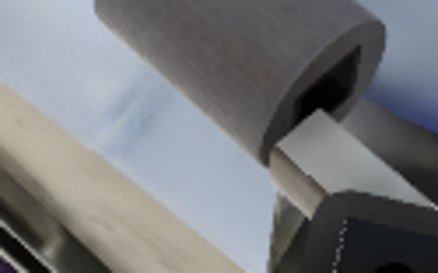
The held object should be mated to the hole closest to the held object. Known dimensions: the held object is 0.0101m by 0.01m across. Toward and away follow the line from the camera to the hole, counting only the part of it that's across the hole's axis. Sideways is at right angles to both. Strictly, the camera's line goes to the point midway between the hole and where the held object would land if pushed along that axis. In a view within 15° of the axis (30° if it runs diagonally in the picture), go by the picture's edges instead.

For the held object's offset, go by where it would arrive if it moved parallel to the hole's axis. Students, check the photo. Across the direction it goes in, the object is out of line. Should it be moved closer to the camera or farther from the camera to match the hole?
Farther
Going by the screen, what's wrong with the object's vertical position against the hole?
It's low
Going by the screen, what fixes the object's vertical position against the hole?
Bring it higher
